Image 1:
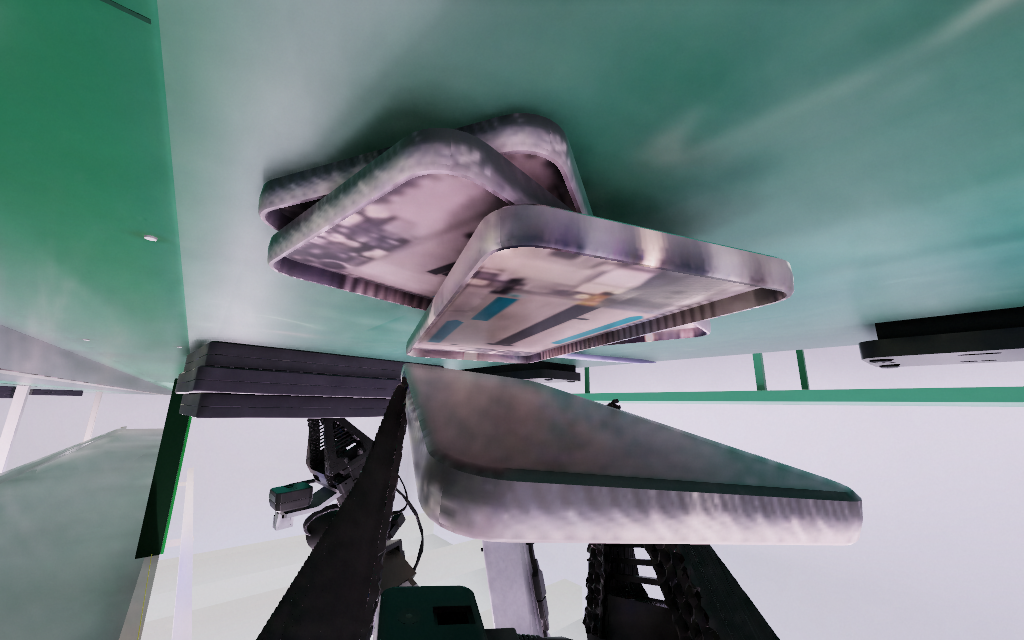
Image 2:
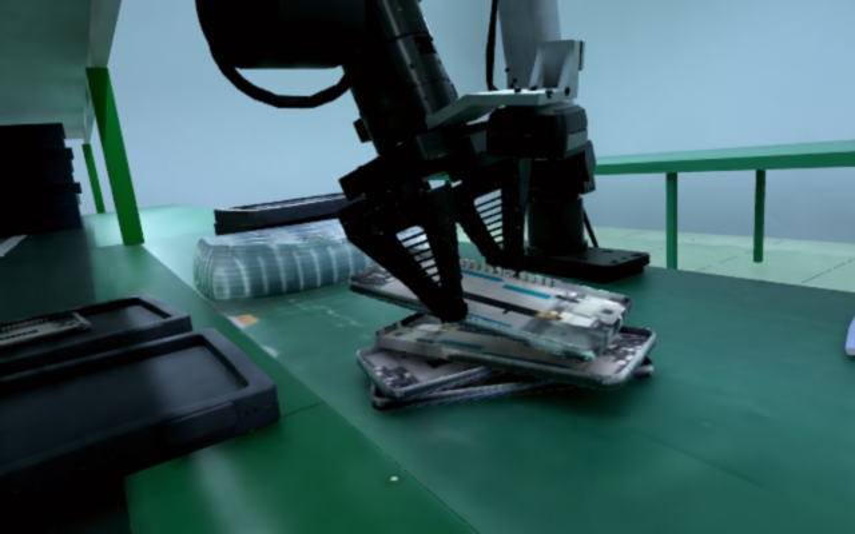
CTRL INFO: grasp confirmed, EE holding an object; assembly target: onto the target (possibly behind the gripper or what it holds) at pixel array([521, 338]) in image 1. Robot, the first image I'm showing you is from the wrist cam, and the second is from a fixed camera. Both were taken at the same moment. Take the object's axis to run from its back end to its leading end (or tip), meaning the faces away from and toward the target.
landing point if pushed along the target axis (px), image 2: (484,332)

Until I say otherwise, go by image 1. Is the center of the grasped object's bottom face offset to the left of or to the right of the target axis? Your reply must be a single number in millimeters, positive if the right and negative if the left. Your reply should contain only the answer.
-0.6

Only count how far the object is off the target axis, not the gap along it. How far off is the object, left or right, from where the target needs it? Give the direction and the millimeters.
0.6 mm left
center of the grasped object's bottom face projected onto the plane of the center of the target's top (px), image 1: (519,332)
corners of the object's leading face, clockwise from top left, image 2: (343,290), (411,256), (634,309), (593,367)
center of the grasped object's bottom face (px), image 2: (482,299)
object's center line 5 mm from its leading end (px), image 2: (482,292)
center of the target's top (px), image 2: (504,332)
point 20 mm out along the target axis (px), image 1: (520,389)

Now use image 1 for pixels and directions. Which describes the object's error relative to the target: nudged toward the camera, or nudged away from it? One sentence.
It's nudged toward the camera.

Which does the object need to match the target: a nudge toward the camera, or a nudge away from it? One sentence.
It needs a nudge away from the camera.
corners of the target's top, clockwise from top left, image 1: (494,233), (816,293), (528,364), (403,356)
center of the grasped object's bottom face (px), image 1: (518,394)
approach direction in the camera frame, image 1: [0.02, -0.97, 0.23]

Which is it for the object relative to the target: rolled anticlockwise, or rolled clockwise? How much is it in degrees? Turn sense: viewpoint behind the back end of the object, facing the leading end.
anticlockwise, 2.1°
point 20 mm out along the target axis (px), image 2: (502,302)

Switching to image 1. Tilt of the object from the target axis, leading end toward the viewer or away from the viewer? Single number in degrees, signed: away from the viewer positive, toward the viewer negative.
-7.5

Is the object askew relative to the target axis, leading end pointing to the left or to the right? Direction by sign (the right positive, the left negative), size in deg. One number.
8.4

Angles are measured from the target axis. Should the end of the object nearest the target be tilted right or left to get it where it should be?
left
